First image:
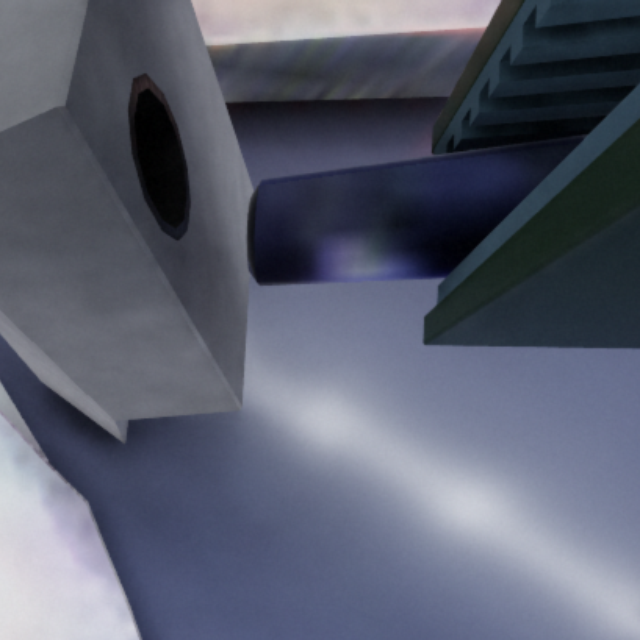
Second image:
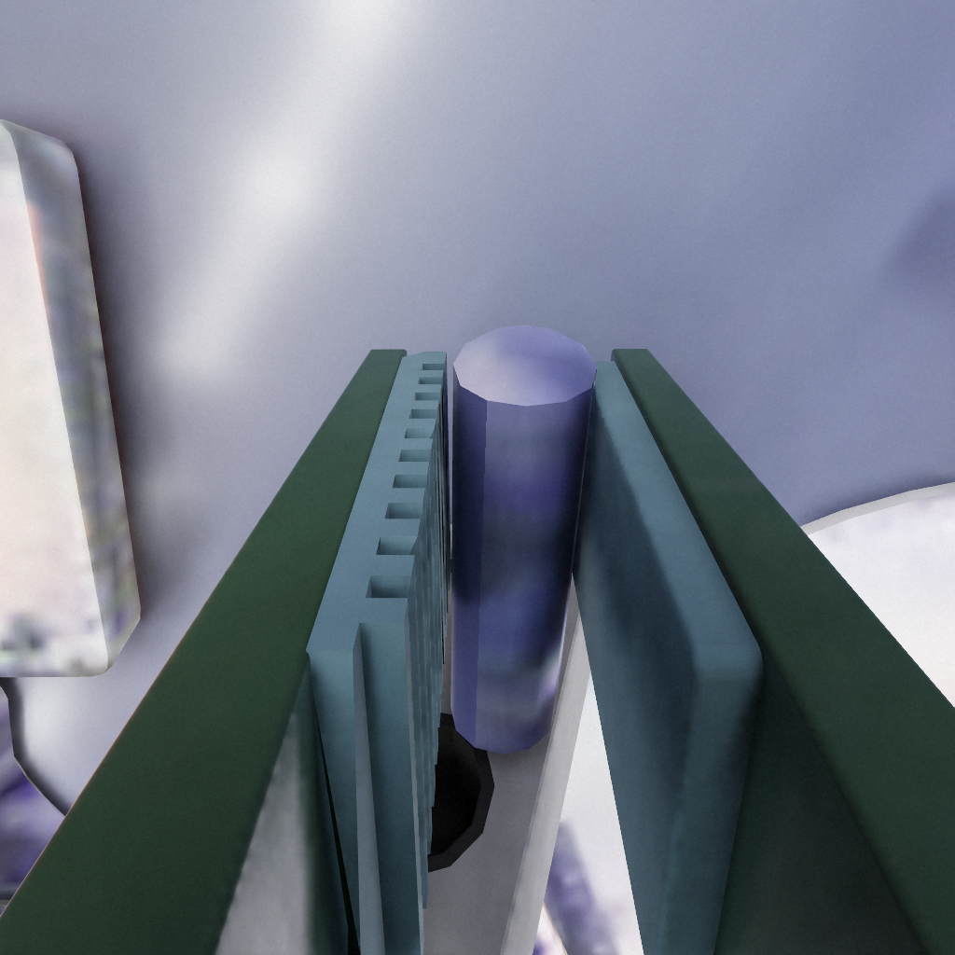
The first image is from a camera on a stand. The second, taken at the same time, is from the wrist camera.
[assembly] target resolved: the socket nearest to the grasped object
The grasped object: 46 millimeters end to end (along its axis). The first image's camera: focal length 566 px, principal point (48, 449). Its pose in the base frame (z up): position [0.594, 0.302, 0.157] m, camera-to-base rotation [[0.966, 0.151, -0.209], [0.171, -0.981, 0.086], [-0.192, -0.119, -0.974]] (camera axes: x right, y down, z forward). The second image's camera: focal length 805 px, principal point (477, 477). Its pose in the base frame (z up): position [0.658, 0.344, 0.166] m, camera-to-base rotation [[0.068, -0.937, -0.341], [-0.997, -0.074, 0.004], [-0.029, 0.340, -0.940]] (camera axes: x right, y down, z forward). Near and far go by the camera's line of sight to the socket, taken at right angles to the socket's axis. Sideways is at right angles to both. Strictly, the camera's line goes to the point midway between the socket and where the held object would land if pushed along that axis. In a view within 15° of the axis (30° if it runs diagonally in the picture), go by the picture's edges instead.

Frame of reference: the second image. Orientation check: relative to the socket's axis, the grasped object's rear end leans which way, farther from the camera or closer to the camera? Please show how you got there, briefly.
Leading end at (502, 713)
30 mm back along its center line: (513, 505)
If it were straight, that would be at (479, 535)
The difference has a component of 25.7 px farther from the camera
At about 7.57 px/mm, that's 25.7 / 7.57 = 3.4 mm
Its rear end leans asin(3.4 / 30) = 7° that way, so its leading end points closer to the camera
So: Farther
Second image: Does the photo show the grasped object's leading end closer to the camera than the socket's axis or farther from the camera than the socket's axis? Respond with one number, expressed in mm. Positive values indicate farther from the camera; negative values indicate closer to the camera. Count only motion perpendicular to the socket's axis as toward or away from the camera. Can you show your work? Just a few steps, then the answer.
The second image: leading end at (502, 713), socket at (414, 786)
The first image: leading end at (251, 235), socket at (163, 161)
Let g be the gap along the axis, d the offset away from the second image's camera, and s the offset to the right in the second image
s ≈ 12.2 mm
In the second image it looks 4.2 mm out along the axis: 0.48 g + 0.87 d - 0.1 s = 4.2
In the first image it looks 8.6 mm out along the axis: 0.95 g + 0.28 d - 0.12 s = 8.6
Solving: g = 10.5 mm, d = 0.5 mm
So: 0.5
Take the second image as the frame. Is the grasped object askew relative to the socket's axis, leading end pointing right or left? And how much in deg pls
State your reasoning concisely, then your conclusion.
Leading end at (502, 713)
30 mm back along its center line: (513, 505)
If it were straight, that would be at (479, 535)
The difference has a component of 42.5 px right
At about 10.56 px/mm, that's 42.5 / 10.56 = 4.0 mm
Its rear end leans asin(4.0 / 30) = 8° that way, so its leading end points left
So: 8° left
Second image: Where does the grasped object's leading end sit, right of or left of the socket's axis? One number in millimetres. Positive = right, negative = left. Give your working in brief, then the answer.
Leading end at (502, 713), socket at (414, 786)
Gap along the axis ≈ 10.5 mm
Pushed straight in, it lands at (508, 759)
Its miss has a component of 98.4 px right
Scale that way ≈ 8.07 px/mm
Offset = 98.4 / 8.07 = 12.2 mm
So: 12.2
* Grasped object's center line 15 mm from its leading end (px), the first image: (390, 223)
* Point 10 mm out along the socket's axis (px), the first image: (239, 135)
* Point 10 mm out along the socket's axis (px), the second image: (401, 744)
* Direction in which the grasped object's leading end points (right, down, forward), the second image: [-0.02, 0.83, 0.56]
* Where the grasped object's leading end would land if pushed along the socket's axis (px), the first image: (171, 254)
